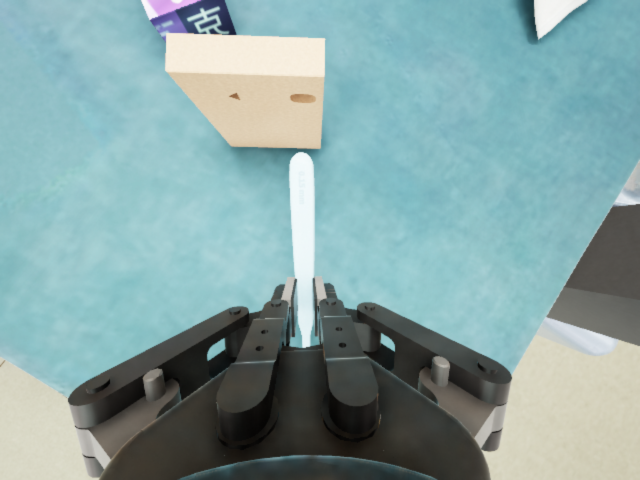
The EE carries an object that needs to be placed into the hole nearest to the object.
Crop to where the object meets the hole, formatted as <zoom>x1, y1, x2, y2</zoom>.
<zoom>230, 60, 400, 230</zoom>
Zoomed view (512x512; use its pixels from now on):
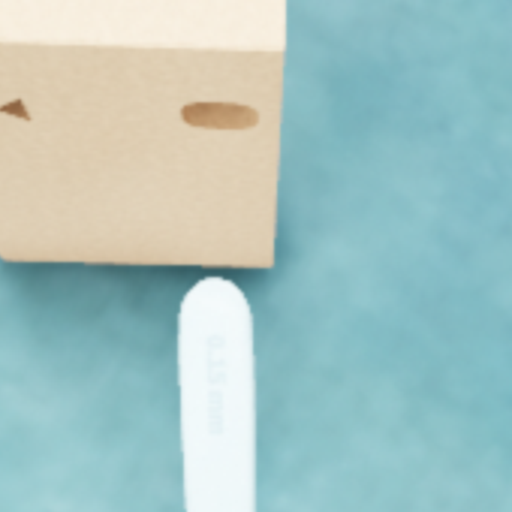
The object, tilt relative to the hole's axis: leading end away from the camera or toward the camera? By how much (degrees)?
Toward, 10°
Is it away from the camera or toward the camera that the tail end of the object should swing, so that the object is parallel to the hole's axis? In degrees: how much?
Toward, 10°
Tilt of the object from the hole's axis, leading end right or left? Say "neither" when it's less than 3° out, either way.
neither
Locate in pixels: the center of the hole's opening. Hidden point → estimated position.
(220, 116)
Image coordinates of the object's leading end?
(215, 278)
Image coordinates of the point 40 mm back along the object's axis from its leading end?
(215, 474)
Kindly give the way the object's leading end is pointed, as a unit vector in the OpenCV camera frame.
[0.01, -0.99, -0.15]
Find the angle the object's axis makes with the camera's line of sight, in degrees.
78°
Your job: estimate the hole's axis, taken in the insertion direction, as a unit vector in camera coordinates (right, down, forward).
[0.02, -1.00, 0.02]
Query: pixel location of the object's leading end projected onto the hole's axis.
(217, 277)
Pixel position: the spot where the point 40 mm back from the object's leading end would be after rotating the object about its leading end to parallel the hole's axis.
(211, 473)
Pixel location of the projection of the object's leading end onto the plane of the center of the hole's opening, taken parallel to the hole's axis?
(218, 117)
